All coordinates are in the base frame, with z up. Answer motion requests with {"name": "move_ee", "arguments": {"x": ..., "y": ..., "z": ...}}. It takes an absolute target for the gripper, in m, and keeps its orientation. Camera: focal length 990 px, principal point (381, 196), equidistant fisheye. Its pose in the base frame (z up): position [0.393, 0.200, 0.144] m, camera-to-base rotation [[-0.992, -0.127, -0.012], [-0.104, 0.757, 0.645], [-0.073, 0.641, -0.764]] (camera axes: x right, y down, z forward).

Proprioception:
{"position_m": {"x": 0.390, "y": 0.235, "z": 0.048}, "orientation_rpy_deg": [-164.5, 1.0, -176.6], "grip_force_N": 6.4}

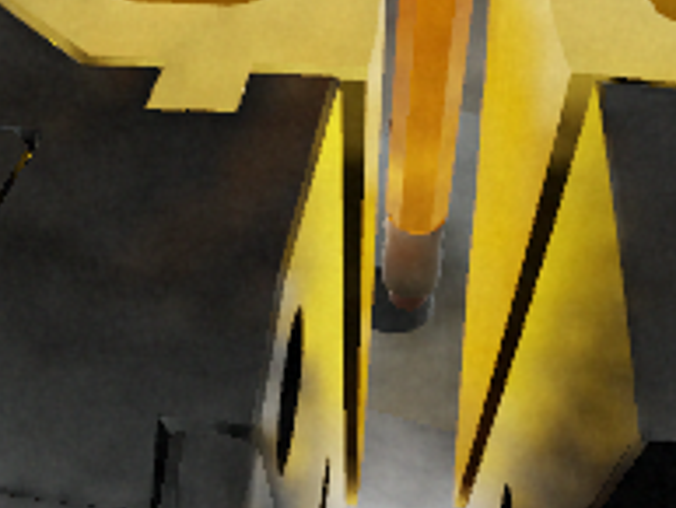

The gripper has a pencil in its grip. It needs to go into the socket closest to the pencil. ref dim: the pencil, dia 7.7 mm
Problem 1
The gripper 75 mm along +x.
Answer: {"name": "move_ee", "arguments": {"x": 0.465, "y": 0.235, "z": 0.048}}
